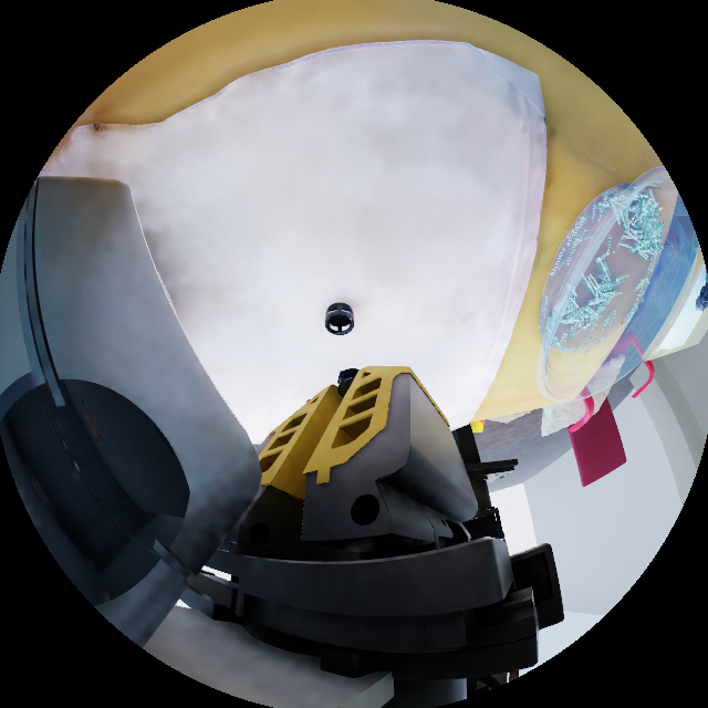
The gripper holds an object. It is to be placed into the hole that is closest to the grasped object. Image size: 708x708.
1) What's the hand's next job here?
Swing the object's tail end 7° away from the camera, pivoting on its leading end. Shift the object 6.5 mm left and 3.5 mm towards the camera. Then push it straight in.
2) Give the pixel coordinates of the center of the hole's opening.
[339, 324]
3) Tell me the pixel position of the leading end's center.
[352, 378]
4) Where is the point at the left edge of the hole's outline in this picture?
[327, 324]
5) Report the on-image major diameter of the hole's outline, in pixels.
25
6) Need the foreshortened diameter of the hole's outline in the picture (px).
19
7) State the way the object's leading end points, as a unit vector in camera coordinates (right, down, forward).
[0.00, -0.63, 0.78]
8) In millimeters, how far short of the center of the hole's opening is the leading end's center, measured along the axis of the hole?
34.0 mm
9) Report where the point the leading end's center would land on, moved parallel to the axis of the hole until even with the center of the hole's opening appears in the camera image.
[351, 329]
